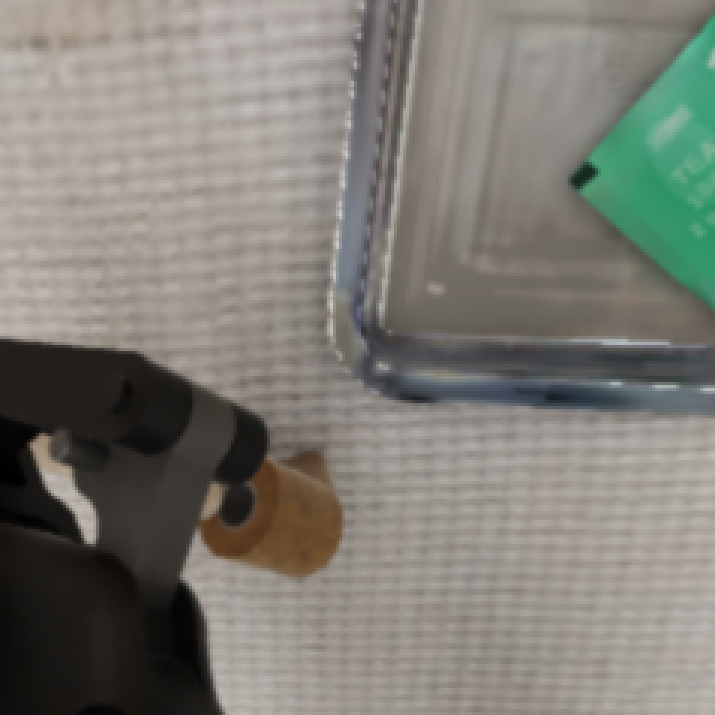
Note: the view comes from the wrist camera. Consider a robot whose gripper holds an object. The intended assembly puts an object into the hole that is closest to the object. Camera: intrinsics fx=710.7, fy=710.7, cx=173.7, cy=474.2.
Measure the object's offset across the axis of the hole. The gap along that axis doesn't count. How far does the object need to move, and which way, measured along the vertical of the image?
1.8 mm toward the top

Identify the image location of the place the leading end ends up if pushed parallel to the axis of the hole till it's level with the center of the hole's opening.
(238, 509)

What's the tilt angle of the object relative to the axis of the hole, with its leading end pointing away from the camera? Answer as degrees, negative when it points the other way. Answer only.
2

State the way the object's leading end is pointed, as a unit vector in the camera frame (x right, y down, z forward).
[0.69, 0.25, 0.68]

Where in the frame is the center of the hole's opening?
(236, 504)

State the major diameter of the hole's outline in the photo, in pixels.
45

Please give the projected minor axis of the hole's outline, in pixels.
33

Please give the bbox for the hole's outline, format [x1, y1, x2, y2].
[219, 482, 254, 526]

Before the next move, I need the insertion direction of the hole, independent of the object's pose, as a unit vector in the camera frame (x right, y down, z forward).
[0.72, 0.27, 0.65]

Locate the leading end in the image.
(209, 499)
